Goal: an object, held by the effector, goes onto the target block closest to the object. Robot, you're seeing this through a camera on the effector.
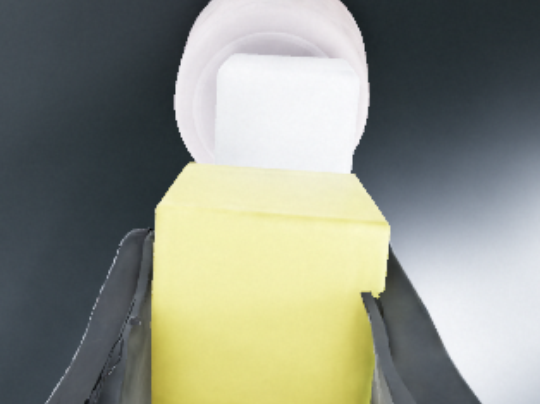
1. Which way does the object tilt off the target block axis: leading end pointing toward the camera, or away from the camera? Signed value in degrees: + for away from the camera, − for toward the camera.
+6

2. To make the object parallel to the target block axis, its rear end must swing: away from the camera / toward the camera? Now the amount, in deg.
6° away

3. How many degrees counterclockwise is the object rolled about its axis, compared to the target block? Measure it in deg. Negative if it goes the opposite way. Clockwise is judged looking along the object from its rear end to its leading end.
0

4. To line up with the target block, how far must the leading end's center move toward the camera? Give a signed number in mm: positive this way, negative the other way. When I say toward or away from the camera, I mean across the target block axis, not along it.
+17.7

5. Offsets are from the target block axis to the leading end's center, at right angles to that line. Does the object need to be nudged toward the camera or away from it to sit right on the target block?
Toward it

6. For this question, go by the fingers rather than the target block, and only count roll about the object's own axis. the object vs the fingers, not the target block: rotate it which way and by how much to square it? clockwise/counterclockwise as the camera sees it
counterclockwise, 7°

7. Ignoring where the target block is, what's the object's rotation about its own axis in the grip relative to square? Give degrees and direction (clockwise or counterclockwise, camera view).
7° clockwise

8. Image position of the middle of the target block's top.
(284, 137)

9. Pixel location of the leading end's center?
(264, 248)

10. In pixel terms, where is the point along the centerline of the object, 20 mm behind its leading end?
(263, 287)

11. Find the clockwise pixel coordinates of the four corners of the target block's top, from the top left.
(219, 67), (361, 75), (346, 204), (214, 193)

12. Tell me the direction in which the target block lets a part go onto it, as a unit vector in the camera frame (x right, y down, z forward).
[0.13, -0.29, 0.95]

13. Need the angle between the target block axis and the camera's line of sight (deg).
15

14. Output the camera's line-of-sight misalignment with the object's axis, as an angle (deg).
20

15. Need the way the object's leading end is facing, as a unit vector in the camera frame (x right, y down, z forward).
[0.11, -0.19, 0.98]

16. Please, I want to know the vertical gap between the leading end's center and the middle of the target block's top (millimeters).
23.8

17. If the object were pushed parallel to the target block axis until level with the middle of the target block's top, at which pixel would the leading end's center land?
(267, 205)

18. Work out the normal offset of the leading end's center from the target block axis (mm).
18.1
